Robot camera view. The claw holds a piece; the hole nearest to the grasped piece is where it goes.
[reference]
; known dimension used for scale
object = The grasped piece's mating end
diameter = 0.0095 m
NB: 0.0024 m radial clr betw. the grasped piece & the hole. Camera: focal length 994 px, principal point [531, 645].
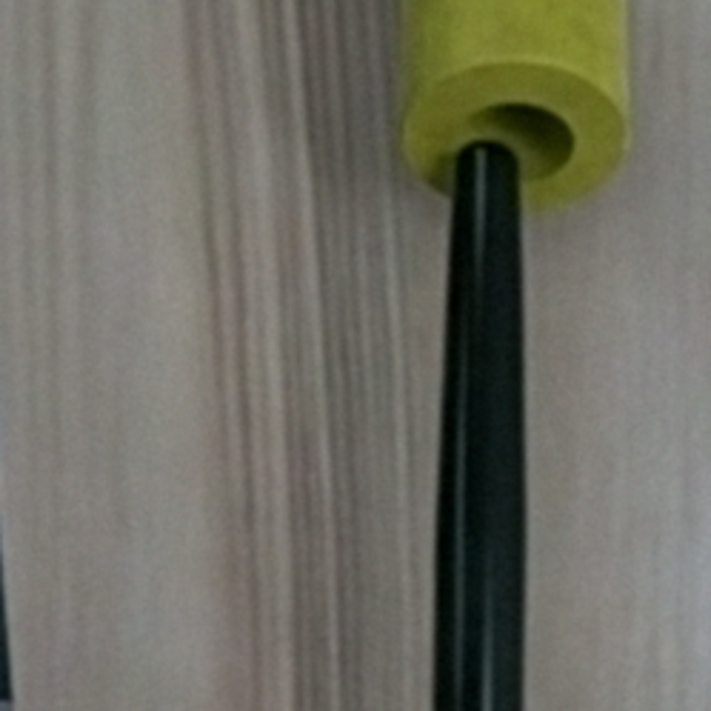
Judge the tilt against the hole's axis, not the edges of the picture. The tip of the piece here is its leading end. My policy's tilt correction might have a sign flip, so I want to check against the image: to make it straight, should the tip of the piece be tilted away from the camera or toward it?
The tip should be tilted away from the camera.
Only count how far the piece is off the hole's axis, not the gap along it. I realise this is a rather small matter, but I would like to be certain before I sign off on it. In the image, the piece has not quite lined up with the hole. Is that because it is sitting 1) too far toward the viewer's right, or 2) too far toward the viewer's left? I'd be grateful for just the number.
2
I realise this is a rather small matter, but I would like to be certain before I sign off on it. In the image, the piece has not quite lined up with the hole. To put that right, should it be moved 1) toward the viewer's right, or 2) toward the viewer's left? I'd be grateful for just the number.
1
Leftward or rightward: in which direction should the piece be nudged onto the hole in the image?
Rightward
